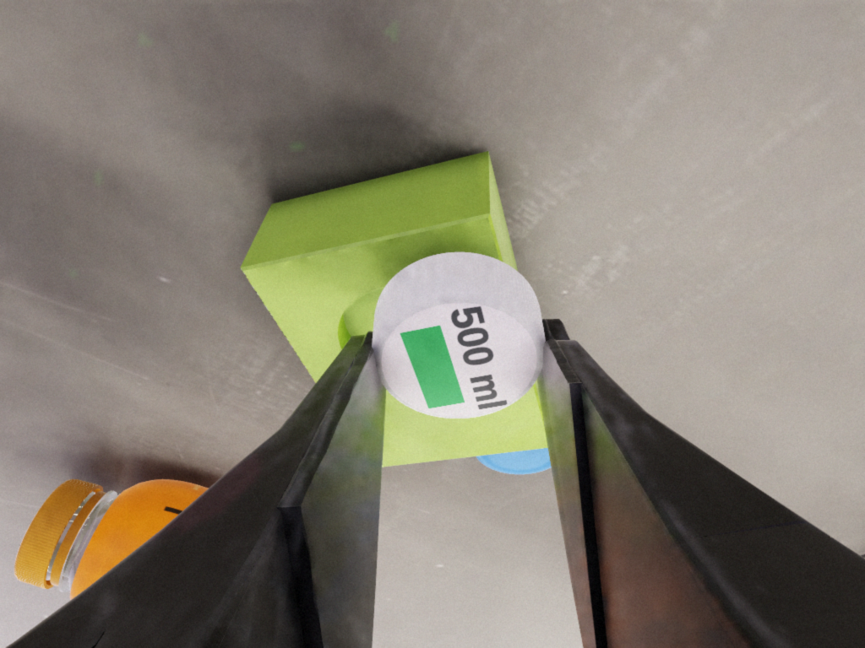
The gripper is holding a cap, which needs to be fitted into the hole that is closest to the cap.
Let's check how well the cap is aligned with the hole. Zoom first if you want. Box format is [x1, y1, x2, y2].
[270, 10, 750, 490]
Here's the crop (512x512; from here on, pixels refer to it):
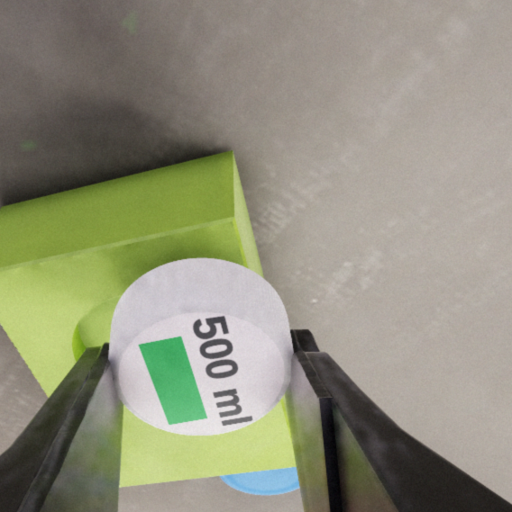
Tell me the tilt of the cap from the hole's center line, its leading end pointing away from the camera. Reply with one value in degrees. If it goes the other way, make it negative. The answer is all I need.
5
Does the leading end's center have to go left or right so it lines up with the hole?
Left
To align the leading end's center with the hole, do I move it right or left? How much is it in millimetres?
Left, 10 mm
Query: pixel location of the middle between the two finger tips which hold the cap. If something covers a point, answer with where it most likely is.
(200, 333)
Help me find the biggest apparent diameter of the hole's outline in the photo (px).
158 px
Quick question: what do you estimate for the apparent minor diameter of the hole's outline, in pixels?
110 px
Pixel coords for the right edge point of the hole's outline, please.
(228, 359)
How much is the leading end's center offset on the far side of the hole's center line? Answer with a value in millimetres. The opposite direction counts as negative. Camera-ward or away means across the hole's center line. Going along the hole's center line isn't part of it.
-21
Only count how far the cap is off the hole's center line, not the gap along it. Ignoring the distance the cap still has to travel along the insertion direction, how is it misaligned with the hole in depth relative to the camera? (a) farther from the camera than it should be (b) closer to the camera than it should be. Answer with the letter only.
b
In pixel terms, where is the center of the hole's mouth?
(150, 353)
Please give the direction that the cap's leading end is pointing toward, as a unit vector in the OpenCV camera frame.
[0.01, -0.63, 0.78]
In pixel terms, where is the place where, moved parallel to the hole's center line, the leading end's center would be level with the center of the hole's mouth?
(201, 285)
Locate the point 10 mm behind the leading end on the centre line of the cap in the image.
(200, 368)
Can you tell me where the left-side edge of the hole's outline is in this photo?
(72, 346)
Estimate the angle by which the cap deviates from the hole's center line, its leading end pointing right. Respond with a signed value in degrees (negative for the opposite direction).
-3
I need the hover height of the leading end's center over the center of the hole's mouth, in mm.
14 mm
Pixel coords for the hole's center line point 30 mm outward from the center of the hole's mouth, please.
(136, 464)
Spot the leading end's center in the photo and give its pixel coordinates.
(199, 332)
